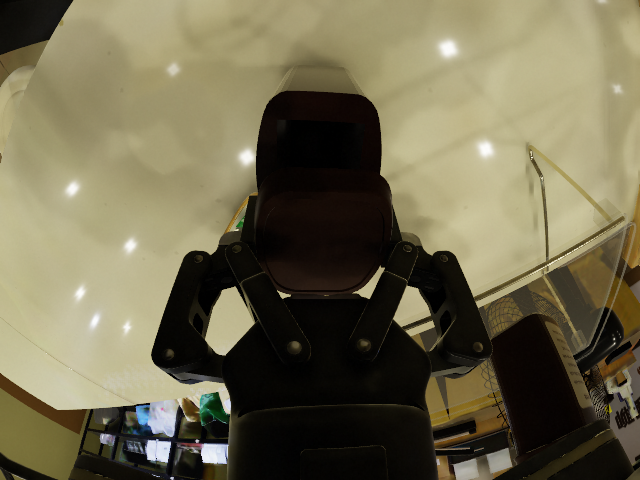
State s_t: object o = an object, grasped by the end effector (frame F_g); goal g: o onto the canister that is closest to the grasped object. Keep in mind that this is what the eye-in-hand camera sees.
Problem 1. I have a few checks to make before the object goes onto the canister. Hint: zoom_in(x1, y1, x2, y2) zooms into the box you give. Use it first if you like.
zoom_in(200, 20, 520, 340)
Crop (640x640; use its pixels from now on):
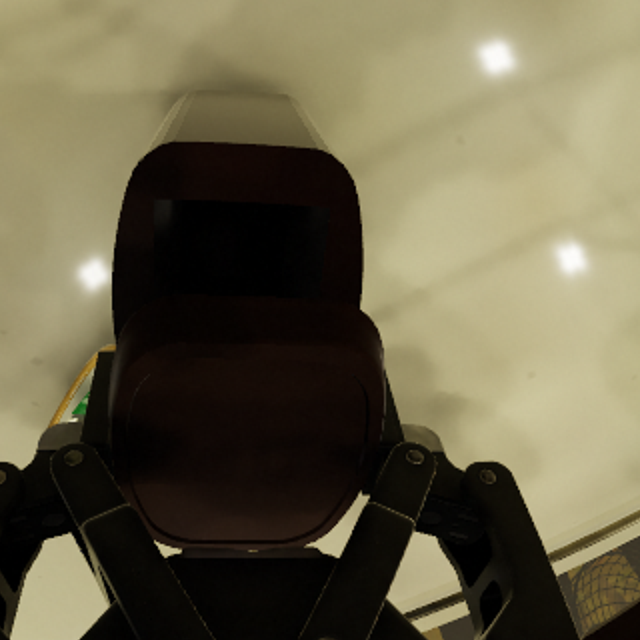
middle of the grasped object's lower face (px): x=242, y=433
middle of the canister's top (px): x=235, y=316
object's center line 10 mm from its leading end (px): x=243, y=464
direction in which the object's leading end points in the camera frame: [-0.03, -0.81, 0.59]
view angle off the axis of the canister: 29 degrees
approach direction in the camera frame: [-0.01, -0.65, 0.76]
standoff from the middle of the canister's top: 13.1 mm
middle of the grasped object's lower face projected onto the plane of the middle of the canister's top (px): x=242, y=404
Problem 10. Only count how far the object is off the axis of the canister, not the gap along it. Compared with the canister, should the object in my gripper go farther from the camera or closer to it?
It should go closer to the camera.
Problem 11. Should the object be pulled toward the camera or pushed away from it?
pulled
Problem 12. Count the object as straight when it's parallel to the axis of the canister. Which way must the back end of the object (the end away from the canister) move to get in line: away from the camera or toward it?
Toward it
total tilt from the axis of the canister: 14 degrees
